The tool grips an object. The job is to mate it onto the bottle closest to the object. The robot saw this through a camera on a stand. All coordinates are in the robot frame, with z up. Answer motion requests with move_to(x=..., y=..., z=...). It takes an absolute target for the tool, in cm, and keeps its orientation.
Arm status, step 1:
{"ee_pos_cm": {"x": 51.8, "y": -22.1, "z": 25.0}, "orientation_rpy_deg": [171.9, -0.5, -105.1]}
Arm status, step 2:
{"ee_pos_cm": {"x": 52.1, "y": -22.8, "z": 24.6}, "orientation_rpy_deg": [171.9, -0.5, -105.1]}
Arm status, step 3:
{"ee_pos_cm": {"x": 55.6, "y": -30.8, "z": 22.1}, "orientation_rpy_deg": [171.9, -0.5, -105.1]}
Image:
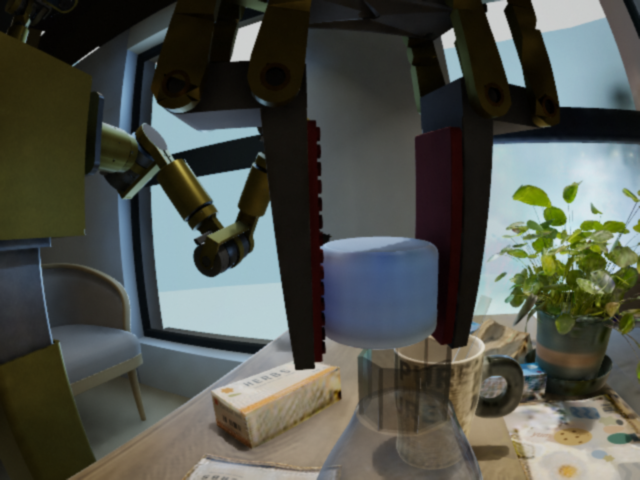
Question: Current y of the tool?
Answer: -30.8 cm
